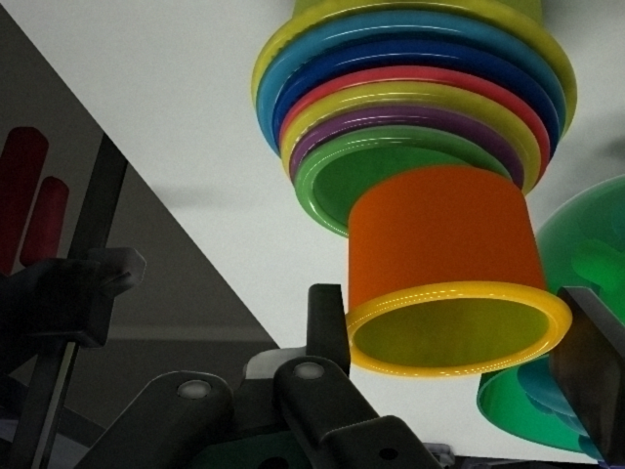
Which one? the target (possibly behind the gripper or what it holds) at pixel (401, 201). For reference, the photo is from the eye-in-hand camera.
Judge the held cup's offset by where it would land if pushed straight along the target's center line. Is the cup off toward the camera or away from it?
toward
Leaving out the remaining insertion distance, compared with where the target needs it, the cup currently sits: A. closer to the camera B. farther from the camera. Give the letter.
A
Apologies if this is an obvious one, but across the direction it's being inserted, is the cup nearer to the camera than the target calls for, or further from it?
nearer
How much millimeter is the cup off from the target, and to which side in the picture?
8.2 mm to the right
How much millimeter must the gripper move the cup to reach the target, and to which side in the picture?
8.2 mm to the left
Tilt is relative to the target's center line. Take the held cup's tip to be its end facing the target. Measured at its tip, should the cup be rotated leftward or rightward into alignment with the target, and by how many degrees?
Rightward, 8°
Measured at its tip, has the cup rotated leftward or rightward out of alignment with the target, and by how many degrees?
Leftward, 8°
